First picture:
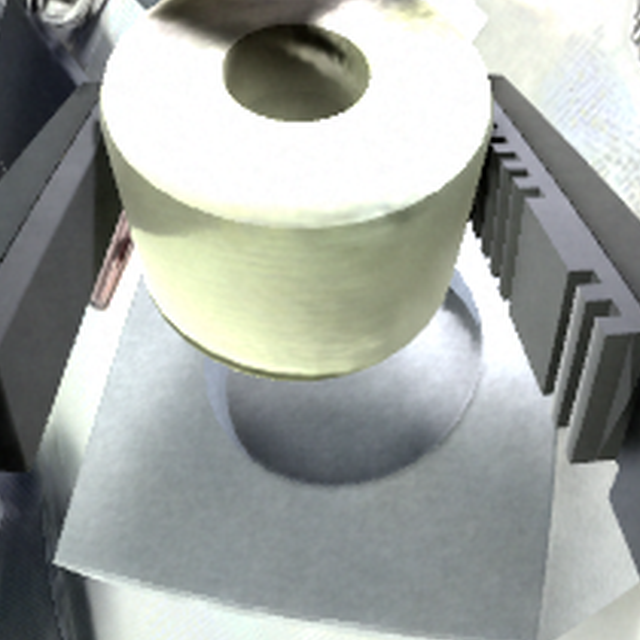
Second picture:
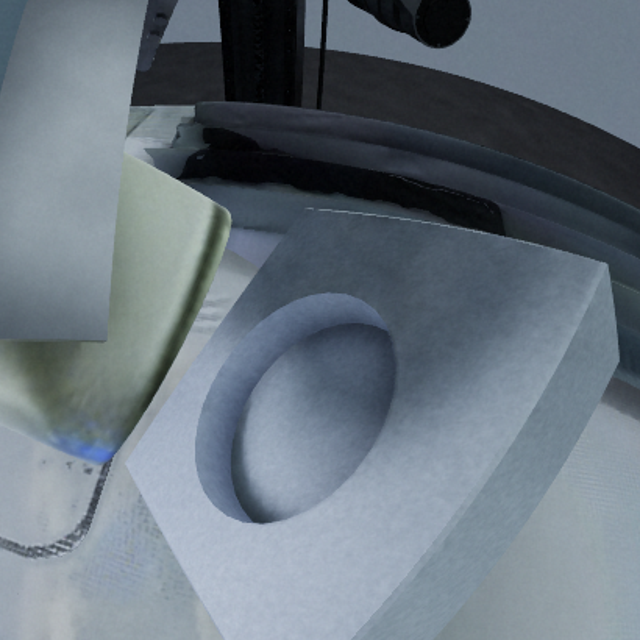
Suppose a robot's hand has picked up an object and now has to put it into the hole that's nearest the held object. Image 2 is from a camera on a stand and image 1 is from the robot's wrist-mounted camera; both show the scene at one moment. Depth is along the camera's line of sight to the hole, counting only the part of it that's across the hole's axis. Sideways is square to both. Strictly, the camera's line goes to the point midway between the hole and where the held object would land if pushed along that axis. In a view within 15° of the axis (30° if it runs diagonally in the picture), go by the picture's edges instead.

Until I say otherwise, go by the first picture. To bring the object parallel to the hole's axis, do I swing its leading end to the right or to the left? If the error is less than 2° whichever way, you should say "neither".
Right

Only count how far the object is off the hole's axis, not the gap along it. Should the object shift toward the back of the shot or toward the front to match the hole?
Toward the front

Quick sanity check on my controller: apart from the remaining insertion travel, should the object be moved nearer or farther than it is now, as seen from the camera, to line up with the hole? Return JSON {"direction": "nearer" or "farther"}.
{"direction": "nearer"}

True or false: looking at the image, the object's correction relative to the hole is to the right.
False

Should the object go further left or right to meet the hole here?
left
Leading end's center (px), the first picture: [297, 242]
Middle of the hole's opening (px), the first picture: [338, 345]
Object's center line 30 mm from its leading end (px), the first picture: [297, 69]
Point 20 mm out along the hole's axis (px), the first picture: [307, 286]
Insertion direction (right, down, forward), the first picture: [0.28, 0.56, 0.78]
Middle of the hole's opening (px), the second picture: [281, 398]
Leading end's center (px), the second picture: [157, 335]
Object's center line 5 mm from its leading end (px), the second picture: [127, 320]
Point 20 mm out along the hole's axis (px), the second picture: [201, 341]
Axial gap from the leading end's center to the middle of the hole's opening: 27 mm
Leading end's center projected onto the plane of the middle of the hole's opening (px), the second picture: [272, 411]
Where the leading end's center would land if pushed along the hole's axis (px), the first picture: [340, 329]

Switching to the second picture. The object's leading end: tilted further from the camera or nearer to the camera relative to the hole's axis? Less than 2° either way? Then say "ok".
Nearer

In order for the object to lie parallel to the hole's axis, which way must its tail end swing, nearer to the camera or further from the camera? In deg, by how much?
Nearer, 14°
